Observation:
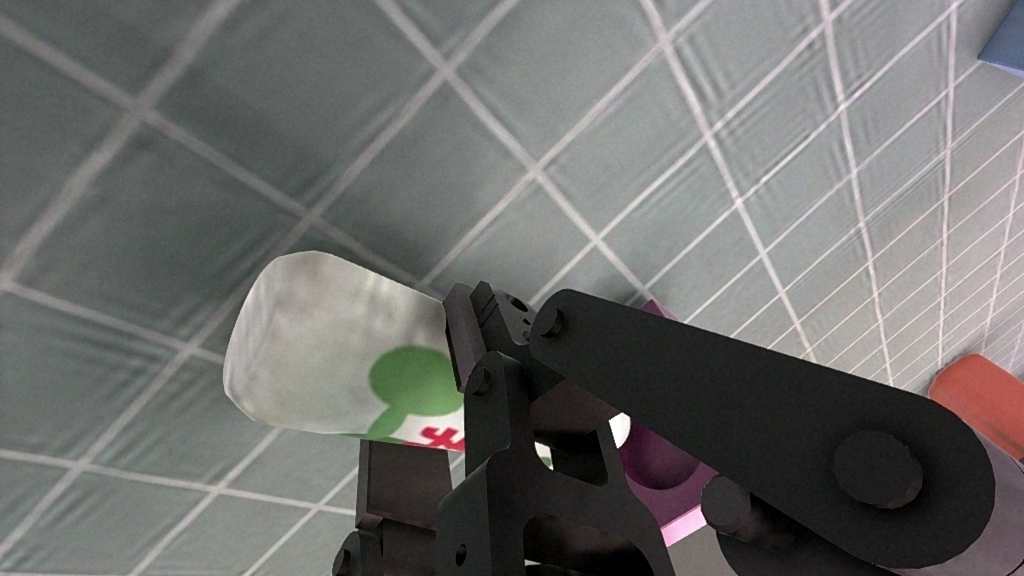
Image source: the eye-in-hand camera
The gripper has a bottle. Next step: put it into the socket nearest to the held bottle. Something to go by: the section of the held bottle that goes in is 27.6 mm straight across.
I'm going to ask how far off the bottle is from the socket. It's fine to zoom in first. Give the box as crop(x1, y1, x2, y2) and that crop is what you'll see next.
crop(370, 56, 890, 576)
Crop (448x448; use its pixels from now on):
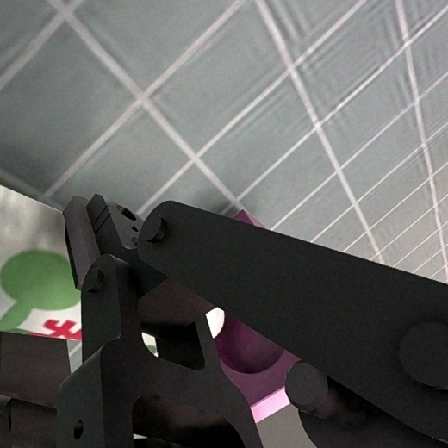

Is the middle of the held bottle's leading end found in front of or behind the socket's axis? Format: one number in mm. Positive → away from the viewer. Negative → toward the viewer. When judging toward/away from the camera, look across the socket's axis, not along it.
+13.3

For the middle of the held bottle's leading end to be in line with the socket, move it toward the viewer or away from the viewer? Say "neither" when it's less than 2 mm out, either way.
toward

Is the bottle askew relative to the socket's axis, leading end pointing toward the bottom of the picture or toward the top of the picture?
up

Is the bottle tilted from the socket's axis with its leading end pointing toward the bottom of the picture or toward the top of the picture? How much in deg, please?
up, 3 deg

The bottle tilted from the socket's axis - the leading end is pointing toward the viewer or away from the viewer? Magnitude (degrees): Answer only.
toward, 8 deg

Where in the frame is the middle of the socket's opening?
(247, 330)

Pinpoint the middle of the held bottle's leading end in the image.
(207, 317)

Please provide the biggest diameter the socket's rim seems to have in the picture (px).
84 px

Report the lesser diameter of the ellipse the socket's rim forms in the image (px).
77 px

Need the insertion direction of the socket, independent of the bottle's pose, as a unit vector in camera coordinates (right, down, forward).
[0.63, 0.37, 0.68]

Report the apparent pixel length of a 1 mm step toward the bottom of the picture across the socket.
2.7

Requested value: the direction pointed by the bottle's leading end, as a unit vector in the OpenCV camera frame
[0.74, 0.33, 0.58]

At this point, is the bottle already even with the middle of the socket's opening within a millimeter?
no

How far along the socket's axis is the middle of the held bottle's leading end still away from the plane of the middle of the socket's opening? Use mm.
7.6 mm

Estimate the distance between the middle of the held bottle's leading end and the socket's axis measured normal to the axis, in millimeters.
13.3 mm
